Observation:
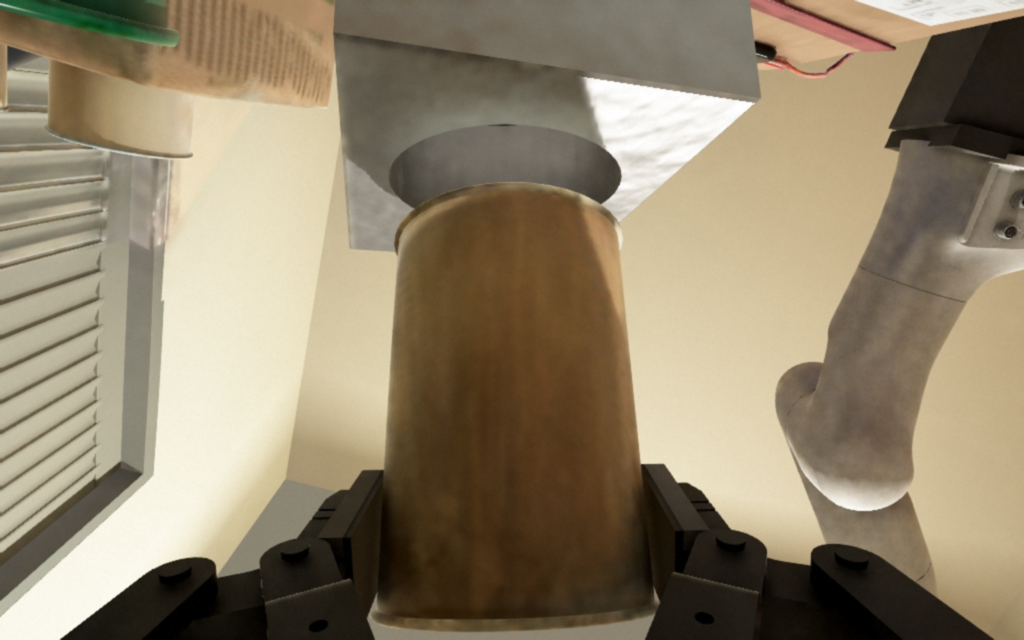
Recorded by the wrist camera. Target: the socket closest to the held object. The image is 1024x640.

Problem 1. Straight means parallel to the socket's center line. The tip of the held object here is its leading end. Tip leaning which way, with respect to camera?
Away from the camera.
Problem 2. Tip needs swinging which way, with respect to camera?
Toward the camera.
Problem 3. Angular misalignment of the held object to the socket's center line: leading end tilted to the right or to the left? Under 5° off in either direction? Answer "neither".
neither
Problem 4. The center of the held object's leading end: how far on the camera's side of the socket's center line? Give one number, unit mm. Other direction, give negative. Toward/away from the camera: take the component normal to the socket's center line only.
-5
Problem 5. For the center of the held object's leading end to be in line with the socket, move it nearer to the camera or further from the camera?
nearer
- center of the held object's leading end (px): (508, 245)
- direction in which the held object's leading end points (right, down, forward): [-0.03, -0.93, 0.36]
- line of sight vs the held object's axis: 61.2°
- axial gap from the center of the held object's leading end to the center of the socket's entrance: 17 mm
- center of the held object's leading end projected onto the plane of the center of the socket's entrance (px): (508, 193)
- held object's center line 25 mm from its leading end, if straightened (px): (509, 327)
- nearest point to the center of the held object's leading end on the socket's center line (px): (506, 239)
